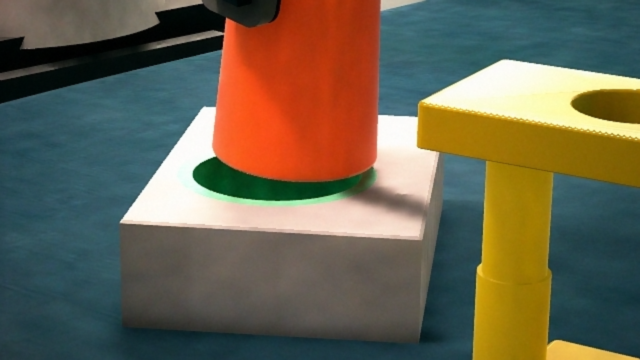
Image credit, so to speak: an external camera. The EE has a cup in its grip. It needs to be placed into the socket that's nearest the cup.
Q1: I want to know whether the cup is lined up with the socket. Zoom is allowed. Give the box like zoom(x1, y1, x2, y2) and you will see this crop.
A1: zoom(150, 0, 510, 360)
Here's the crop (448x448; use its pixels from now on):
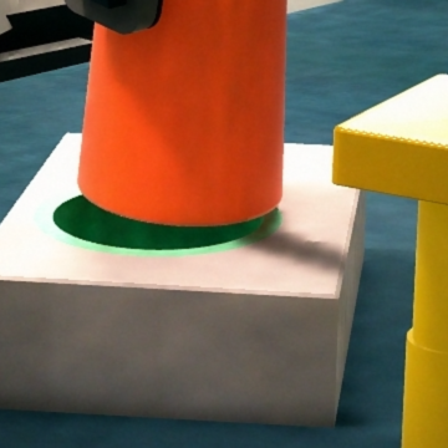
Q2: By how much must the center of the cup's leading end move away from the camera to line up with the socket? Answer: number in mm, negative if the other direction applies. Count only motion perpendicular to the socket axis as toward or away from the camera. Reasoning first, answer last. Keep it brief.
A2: Leading end at (179, 188), socket at (158, 215)
Gap along the axis ≈ 4.6 mm
Pushed straight in, it lands at (179, 207)
Its miss has a component of 8.1 px away from the camera
Scale that way ≈ 1.39 px/mm
Offset = 8.1 / 1.39 = 5.8 mm
Final answer: -5.8
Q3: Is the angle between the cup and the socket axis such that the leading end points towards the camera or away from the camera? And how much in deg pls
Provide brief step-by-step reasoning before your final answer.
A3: If it were straight, the cup would be seen about 73° from end-on
It's seen about 69° from end-on
Its rear end leans 73 - 69 = 4° towards the camera, so its leading end points away from the camera
Final answer: away, 4 deg
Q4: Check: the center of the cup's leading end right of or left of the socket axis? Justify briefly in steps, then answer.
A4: Leading end at (179, 188), socket at (158, 215)
Gap along the axis ≈ 4.6 mm
Pushed straight in, it lands at (179, 207)
Its miss has a component of 21.4 px right
Scale that way ≈ 4.52 px/mm
Offset = 21.4 / 4.52 = 4.7 mm
Final answer: right
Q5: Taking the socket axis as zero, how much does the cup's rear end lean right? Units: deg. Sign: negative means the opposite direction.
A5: 3
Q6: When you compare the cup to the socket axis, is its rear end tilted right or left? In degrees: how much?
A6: right, 3 deg
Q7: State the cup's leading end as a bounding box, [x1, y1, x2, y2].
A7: [77, 152, 282, 227]
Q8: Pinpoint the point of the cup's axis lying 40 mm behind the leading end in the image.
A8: (191, 14)
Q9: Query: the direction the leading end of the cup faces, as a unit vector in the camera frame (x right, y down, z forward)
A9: [-0.07, 0.93, 0.37]
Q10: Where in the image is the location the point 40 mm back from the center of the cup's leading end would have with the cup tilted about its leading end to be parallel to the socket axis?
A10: (181, 11)
